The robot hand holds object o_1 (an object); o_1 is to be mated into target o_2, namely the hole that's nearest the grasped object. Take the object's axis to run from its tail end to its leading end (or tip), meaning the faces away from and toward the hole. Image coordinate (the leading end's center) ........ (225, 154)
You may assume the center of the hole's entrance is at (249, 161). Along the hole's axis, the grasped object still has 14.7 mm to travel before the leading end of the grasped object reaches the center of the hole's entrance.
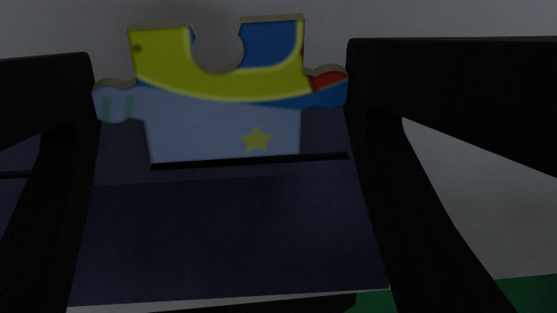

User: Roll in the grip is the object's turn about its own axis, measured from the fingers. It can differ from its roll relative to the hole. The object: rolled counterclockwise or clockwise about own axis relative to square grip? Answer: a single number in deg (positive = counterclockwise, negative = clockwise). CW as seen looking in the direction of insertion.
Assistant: 0.8

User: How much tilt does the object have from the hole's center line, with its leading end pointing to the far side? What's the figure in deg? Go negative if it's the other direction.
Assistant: 6.7

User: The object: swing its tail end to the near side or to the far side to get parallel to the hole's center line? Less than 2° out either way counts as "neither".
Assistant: Far side

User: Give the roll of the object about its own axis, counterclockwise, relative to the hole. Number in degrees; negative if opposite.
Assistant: 0.8

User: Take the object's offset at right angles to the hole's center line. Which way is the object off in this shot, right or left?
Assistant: It's off to the left.

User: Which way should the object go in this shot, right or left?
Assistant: It should go right.

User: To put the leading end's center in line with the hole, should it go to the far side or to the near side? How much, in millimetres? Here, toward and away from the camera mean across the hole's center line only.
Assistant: Far side, 19.0 mm
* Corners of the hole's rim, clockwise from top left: (151, 162), (346, 151), (349, 159), (149, 170)
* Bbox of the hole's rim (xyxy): [149, 151, 349, 170]
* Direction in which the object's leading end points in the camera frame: [0.05, 0.82, 0.57]
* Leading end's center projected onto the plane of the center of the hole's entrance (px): (229, 213)
